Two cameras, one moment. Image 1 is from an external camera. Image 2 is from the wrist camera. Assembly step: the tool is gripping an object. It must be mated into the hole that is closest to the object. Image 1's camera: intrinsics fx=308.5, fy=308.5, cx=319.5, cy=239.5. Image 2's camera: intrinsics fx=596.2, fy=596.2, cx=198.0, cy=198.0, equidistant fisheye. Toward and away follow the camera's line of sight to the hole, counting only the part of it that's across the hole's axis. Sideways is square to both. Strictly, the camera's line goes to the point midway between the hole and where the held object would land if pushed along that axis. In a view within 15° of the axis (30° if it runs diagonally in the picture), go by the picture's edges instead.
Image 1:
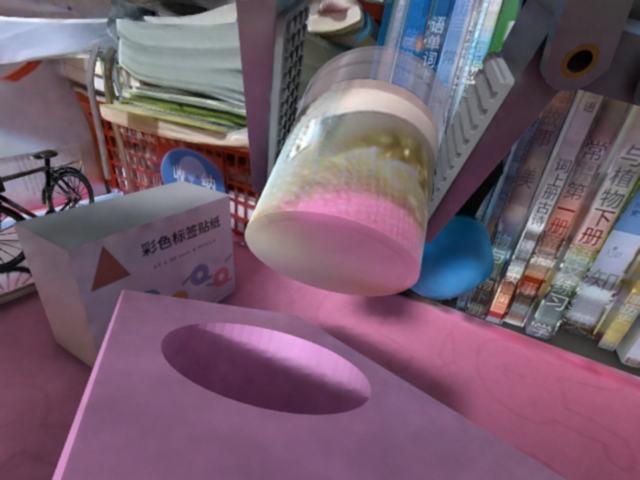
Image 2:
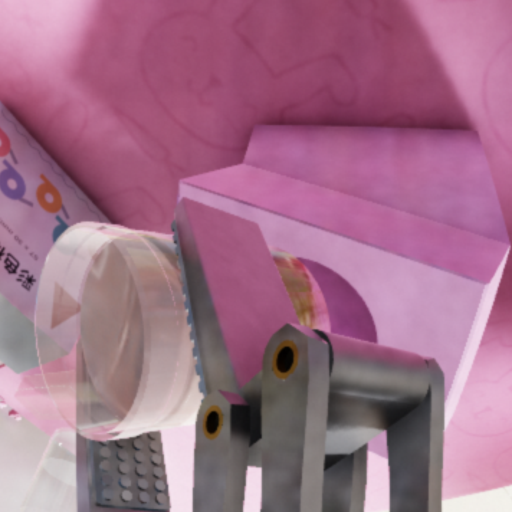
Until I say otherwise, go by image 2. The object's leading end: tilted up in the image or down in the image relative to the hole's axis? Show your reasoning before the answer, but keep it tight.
Leading end at (262, 326)
50 mm back along its center line: (125, 329)
If it were straight, that would be at (155, 396)
The difference has a component of 72.7 px up in the image
At about 3.96 px/mm, that's 72.7 / 3.96 = 18.4 mm
Its back end leans asin(18.4 / 50) = 22° that way, so its leading end points down in the image
Answer: Down
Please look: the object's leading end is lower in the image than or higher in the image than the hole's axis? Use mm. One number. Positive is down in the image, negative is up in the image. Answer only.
-8.4
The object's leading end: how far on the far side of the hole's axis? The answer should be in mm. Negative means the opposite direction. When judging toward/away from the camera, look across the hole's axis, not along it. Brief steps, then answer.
Image 2: leading end at (262, 326), hole at (301, 329)
Image 1: leading end at (325, 264), hole at (269, 355)
Let g be the gap along the axis, d the offset away from image 2's camera, and s the offset downward in image 2
s ≈ -8.4 mm
In image 2 it looks 9.1 mm out along the axis: 0.59 g + 0.81 d + 0.03 s = 9.1
In image 1 it looks 27.6 mm out along the axis: 0.96 g + 0.06 d - 0.29 s = 27.6
Solving: g = 26.7 mm, d = -7.9 mm
Answer: -7.9
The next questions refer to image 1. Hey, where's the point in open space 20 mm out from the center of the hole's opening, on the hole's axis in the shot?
(288, 281)
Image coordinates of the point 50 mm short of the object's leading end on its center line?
(362, 143)
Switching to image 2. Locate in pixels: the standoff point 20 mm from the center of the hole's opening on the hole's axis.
(272, 351)
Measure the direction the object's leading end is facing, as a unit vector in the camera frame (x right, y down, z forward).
[0.76, 0.12, 0.63]
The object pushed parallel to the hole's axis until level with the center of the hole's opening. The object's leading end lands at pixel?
(302, 299)
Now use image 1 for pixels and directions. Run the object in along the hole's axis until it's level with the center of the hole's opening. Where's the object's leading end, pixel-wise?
(303, 355)
